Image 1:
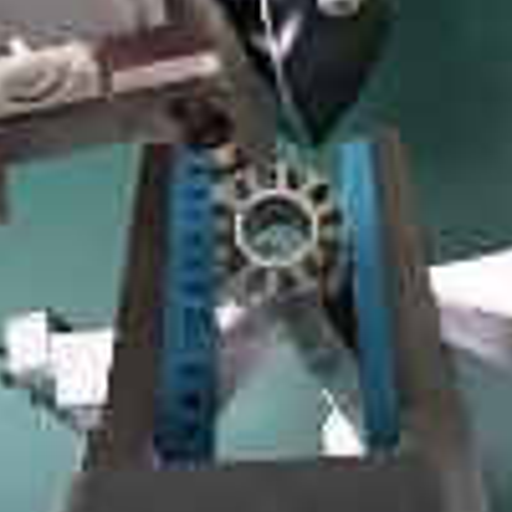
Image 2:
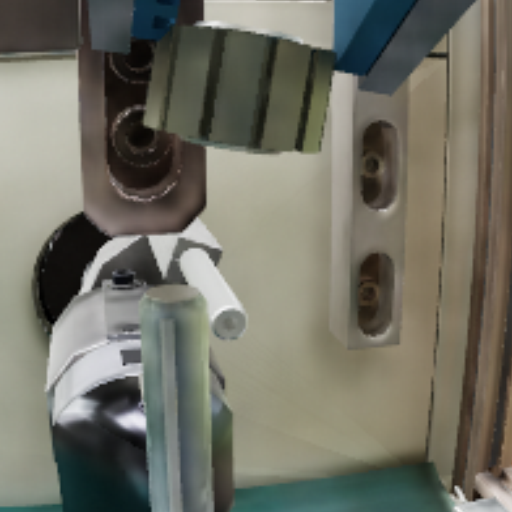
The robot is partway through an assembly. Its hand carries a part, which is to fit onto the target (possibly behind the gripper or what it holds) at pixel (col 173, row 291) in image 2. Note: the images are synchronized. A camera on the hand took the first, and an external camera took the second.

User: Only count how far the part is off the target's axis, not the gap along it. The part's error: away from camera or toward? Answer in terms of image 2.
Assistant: Toward the camera.
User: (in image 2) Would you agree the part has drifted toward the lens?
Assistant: Yes
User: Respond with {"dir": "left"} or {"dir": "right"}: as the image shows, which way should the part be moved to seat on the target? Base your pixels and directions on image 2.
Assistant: {"dir": "left"}
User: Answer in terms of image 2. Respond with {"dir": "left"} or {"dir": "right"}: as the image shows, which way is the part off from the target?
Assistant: {"dir": "right"}
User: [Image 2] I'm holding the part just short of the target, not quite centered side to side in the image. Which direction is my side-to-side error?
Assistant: Rightward.
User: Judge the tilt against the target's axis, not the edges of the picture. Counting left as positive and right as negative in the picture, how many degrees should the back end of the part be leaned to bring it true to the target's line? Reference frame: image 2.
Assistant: 10°
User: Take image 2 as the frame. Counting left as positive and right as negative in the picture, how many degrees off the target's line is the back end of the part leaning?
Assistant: -10°
